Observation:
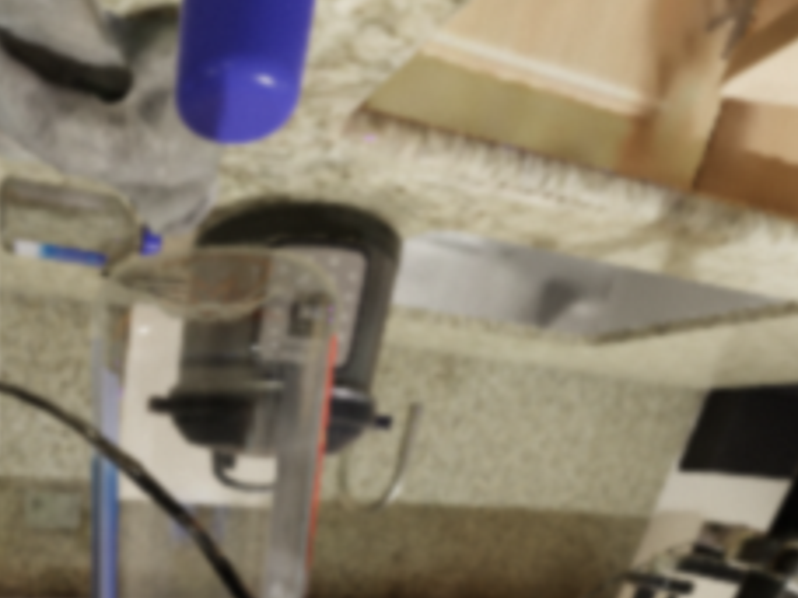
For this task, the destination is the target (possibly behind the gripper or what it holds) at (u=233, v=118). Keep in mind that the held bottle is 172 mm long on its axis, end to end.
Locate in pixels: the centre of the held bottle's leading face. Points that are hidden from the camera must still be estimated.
(210, 282)
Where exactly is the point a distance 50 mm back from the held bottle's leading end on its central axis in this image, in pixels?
(199, 479)
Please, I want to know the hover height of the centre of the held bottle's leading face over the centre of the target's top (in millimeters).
36.2 mm
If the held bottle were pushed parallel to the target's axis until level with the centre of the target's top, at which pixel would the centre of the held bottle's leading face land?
(230, 108)
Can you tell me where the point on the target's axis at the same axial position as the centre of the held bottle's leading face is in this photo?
(213, 287)
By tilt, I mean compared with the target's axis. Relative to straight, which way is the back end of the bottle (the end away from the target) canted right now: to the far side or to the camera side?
Camera side
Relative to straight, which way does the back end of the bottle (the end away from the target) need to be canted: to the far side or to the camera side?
Far side
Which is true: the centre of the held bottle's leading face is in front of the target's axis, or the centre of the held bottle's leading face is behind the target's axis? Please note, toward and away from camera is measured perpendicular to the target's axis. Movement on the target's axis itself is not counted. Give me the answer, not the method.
in front
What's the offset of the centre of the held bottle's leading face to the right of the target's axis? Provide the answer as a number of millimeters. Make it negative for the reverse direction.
-1.1
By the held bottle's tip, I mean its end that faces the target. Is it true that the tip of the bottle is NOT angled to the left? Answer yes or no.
no
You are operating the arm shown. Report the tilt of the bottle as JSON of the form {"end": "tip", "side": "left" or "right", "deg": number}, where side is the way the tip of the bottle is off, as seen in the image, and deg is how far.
{"end": "tip", "side": "left", "deg": 4}
